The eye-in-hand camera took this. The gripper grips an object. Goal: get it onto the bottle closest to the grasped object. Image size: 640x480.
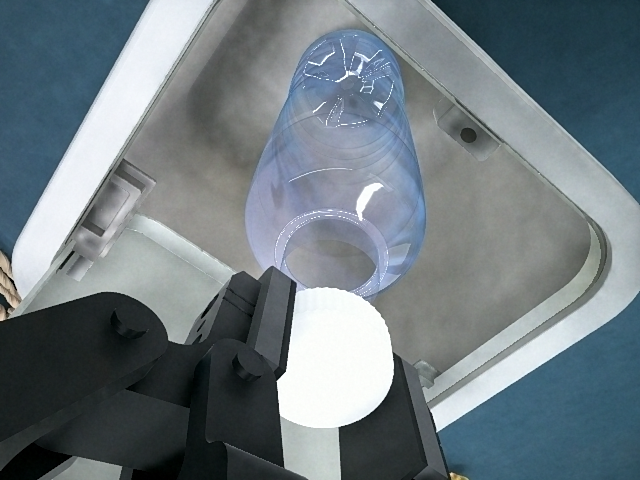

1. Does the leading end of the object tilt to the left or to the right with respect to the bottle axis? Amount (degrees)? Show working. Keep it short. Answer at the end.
Leading end at (323, 346)
10 mm back along its center line: (323, 371)
If it were straight, that would be at (320, 378)
The difference has a component of 2.2 px to the right
At about 4.54 px/mm, that's 2.2 / 4.54 = 0.5 mm
Its tail end leans asin(0.5 / 10) = 3° that way, so its leading end points to the left
Answer: Left, 3°

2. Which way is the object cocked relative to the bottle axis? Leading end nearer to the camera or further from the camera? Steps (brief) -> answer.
Leading end at (323, 346)
10 mm back along its center line: (323, 371)
If it were straight, that would be at (320, 378)
The difference has a component of 6.0 px nearer to the camera
At about 3.18 px/mm, that's 6.0 / 3.18 = 1.9 mm
Its tail end leans asin(1.9 / 10) = 11° that way, so its leading end points further from the camera
Answer: Further

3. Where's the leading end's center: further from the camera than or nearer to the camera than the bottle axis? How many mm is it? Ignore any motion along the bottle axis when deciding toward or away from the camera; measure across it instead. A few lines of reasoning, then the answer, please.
Leading end at (323, 346), bottle at (331, 259)
Gap along the axis ≈ 23.9 mm
Pushed straight on, it lands at (329, 284)
Its miss has a component of 24.9 px further from the camera
Scale that way ≈ 2.98 px/mm
Offset = 24.9 / 2.98 = 8.4 mm
Answer: Further, 8.4 mm

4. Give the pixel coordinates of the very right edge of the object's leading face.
(389, 350)

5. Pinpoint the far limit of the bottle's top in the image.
(326, 304)

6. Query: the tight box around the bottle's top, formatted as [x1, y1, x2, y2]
[273, 209, 389, 304]

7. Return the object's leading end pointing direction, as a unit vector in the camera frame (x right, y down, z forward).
[0.01, -0.38, 0.93]

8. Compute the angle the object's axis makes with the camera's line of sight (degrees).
33°
